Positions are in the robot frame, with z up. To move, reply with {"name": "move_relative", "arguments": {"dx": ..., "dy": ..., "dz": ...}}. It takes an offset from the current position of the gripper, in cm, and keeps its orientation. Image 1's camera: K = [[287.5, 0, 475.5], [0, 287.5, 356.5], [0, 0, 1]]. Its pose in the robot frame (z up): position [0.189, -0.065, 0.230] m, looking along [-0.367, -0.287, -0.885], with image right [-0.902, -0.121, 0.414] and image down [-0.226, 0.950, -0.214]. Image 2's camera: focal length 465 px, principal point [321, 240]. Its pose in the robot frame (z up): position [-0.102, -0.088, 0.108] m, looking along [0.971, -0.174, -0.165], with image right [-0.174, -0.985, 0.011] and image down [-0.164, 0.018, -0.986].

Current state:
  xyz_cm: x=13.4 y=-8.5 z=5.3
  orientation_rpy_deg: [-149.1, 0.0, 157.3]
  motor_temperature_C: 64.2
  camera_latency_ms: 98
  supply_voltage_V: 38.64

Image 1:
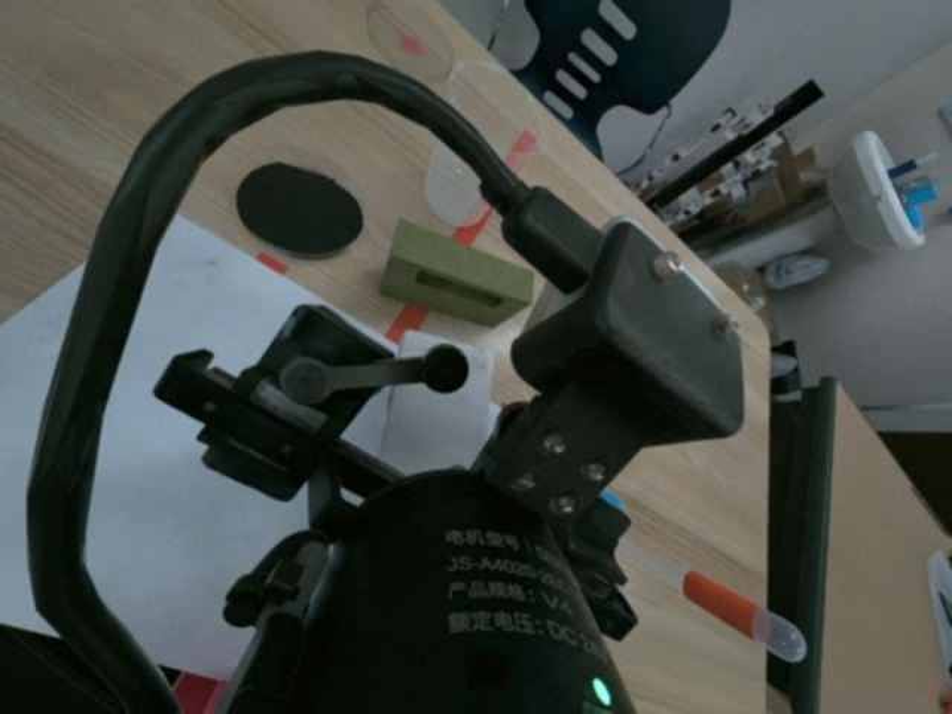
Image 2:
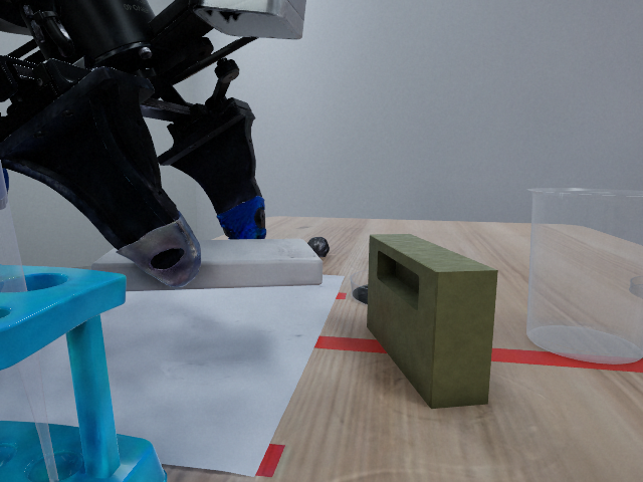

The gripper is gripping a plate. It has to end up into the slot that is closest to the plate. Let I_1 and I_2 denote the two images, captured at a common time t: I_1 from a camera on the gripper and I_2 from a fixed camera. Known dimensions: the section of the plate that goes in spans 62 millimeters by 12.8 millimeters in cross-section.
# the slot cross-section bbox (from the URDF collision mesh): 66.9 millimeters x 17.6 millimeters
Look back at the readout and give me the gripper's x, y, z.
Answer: x=13.4 y=-8.5 z=5.3
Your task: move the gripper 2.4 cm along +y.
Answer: {"name": "move_relative", "arguments": {"dx": 0.0, "dy": 2.4, "dz": 0.0}}
